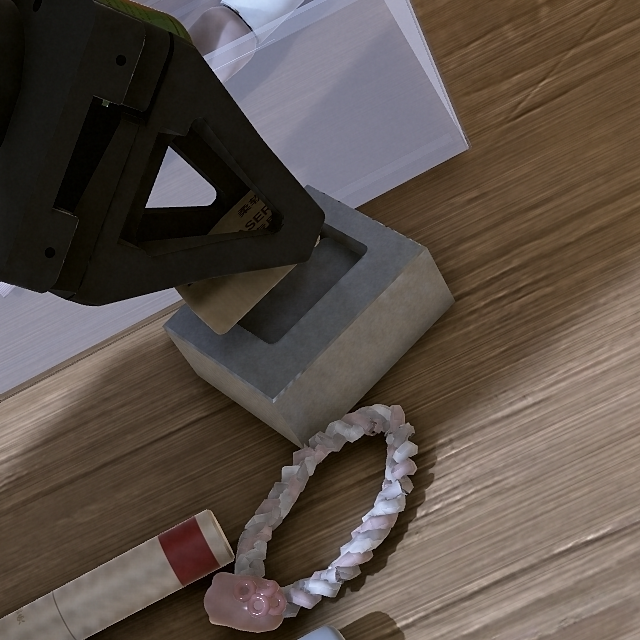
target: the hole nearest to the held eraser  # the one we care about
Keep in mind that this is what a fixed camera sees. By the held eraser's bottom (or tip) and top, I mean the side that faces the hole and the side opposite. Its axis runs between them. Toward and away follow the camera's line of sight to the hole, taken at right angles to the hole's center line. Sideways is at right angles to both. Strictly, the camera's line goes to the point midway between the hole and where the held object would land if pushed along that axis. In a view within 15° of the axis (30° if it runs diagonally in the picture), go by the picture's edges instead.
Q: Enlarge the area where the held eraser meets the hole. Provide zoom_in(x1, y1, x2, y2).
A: zoom_in(110, 140, 410, 440)
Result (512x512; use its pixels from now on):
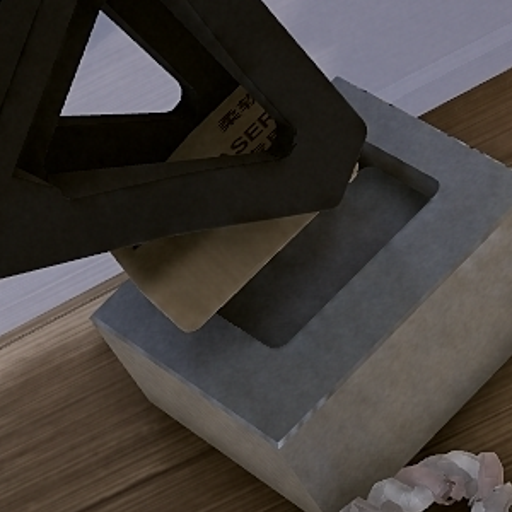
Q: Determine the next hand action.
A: Swing the held eraser's top 11 degrees right and 8 degrees closer to the camera, pivoting on its bottom. Turn it 12 degrees counterclockwise, as seen from its top. Shift the held eraser 7.4 mm right and 2.5 mm farther from the camera. Then slide it straight in.
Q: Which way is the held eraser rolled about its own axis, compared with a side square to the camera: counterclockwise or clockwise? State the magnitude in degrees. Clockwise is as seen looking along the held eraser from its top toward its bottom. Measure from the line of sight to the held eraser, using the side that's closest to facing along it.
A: clockwise, 2 degrees
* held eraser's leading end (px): (251, 224)
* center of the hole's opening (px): (313, 238)
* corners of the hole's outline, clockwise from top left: (184, 292), (348, 131), (445, 184), (277, 353)
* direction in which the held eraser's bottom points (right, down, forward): [0.58, 0.58, 0.58]
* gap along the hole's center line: 12.0 mm
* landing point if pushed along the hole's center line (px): (281, 271)
